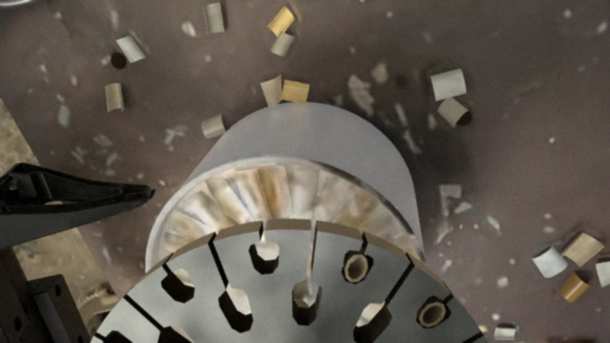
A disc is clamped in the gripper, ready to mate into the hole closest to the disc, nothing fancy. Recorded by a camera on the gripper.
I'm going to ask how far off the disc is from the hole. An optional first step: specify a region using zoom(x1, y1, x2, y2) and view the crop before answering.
zoom(220, 213, 350, 343)
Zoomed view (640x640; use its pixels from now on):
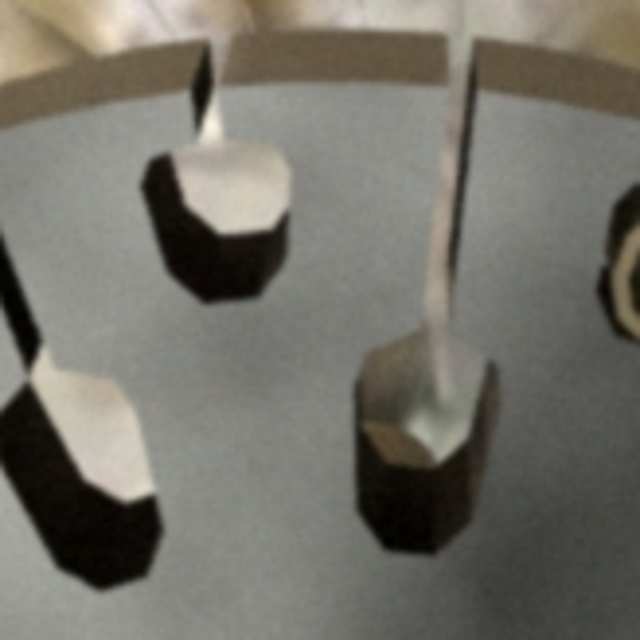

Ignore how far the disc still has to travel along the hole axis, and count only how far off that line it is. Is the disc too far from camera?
Yes

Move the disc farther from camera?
No

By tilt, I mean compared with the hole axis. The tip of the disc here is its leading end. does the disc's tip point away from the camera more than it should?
yes

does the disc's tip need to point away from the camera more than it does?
no

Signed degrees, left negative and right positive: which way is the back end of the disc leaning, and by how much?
+4°

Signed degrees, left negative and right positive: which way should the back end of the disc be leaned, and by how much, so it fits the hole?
-4°

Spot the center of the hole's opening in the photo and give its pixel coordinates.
x=312, y=367

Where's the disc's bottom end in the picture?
x=372, y=489

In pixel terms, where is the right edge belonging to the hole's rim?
x=442, y=399

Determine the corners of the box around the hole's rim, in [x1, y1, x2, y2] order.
[182, 253, 445, 476]

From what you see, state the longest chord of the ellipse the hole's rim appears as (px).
266

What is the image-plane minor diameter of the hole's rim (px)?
218

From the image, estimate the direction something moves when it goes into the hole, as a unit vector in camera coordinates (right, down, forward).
[0.12, -0.39, 0.91]

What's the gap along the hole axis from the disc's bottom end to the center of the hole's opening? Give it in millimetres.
10.2 mm

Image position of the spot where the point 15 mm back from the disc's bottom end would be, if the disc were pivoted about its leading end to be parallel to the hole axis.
x=348, y=599

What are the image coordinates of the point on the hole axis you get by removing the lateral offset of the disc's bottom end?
x=294, y=433

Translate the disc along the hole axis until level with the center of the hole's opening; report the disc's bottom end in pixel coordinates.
x=387, y=421

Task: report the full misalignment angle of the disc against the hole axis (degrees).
16

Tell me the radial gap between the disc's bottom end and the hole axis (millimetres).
9.1
